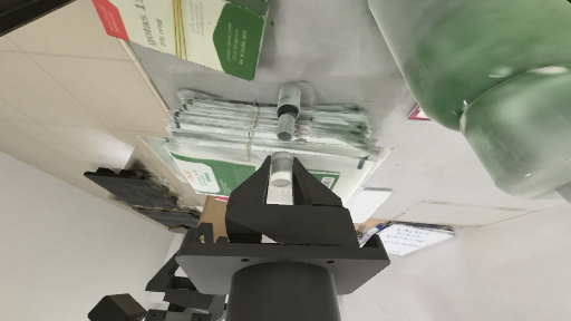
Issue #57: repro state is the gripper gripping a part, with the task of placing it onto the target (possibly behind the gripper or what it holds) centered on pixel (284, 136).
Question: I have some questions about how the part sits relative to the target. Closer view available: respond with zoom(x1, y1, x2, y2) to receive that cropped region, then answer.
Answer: zoom(210, 100, 330, 220)
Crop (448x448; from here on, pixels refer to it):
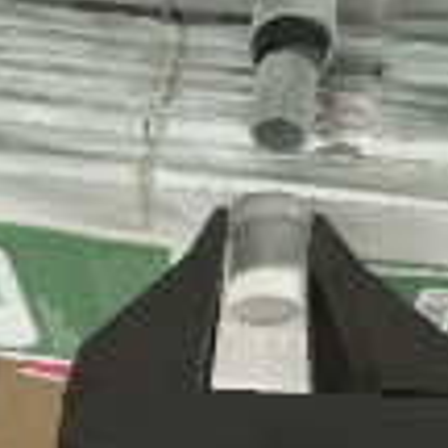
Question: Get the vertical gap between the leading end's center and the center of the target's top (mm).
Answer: 18.6
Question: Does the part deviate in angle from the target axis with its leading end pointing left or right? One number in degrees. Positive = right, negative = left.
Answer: -2.0
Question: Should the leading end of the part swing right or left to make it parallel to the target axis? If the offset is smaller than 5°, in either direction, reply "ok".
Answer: ok
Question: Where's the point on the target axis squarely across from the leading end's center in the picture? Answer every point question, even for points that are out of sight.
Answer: [273, 189]
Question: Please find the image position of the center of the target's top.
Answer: [279, 134]
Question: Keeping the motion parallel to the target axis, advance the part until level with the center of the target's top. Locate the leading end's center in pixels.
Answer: [276, 157]
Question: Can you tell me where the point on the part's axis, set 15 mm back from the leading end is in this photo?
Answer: [267, 260]
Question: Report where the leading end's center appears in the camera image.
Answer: [271, 211]
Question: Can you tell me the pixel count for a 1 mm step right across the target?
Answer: 3.7
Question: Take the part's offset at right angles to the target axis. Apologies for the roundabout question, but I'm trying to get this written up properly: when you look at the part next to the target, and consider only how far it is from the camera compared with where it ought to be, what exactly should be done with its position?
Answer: Move it closer to the camera
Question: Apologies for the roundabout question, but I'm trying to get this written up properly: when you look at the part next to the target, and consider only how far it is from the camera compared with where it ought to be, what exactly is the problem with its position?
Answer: It's too far from the camera
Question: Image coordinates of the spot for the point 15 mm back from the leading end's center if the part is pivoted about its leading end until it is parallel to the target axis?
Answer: [265, 260]
